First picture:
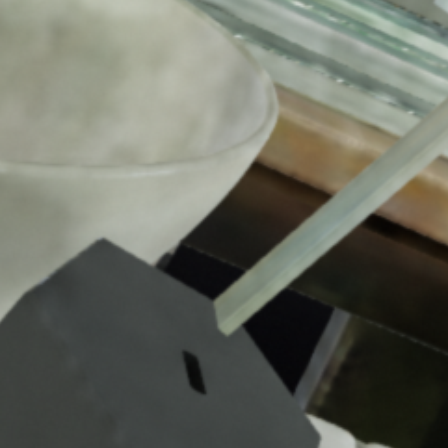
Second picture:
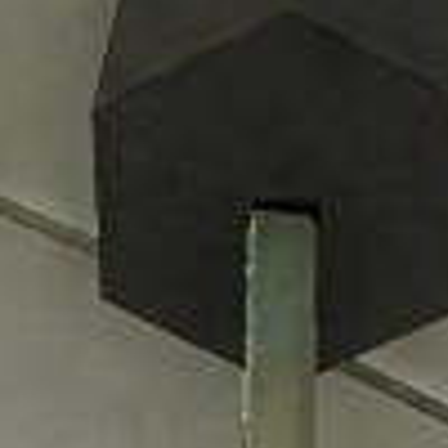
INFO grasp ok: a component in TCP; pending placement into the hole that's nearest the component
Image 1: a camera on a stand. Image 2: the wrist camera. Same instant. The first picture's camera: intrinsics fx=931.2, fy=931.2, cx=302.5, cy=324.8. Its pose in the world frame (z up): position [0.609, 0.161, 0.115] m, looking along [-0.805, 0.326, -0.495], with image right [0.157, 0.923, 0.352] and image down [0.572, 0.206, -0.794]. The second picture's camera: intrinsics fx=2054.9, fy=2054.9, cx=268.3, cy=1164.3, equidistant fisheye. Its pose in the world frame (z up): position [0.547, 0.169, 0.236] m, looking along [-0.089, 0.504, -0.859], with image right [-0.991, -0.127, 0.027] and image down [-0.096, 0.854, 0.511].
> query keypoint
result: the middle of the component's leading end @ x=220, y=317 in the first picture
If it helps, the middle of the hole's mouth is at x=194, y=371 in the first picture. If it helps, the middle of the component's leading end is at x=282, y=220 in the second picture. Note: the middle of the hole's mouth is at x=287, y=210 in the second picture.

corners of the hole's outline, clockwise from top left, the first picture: x=181, y=348, x=197, y=356, x=206, y=395, x=190, y=387
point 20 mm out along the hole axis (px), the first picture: x=339, y=225
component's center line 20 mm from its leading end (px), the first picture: x=389, y=171
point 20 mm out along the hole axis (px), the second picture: x=282, y=327
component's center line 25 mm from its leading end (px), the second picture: x=280, y=410
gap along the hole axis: 6.5 mm
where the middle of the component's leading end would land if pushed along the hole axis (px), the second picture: x=283, y=185
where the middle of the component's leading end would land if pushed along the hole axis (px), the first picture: x=175, y=364
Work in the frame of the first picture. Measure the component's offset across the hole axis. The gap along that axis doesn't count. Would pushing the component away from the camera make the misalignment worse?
No
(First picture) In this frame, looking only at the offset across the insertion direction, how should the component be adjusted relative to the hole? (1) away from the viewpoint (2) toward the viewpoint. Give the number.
1
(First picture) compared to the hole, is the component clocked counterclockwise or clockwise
clockwise
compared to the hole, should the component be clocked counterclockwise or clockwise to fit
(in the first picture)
counterclockwise
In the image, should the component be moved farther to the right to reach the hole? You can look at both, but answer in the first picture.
Yes
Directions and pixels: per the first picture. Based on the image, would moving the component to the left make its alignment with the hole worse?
Yes
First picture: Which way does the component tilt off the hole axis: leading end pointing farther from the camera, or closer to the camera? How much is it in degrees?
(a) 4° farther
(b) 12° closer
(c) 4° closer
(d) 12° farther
c
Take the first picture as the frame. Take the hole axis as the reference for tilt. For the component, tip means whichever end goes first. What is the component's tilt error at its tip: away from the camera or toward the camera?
The tip is off by 4° toward the camera.
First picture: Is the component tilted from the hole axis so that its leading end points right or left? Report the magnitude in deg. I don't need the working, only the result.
left, 4°
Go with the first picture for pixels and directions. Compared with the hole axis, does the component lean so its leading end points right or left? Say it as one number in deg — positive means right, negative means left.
-4
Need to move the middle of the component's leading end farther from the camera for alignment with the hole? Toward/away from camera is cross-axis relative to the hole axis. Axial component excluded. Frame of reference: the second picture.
yes
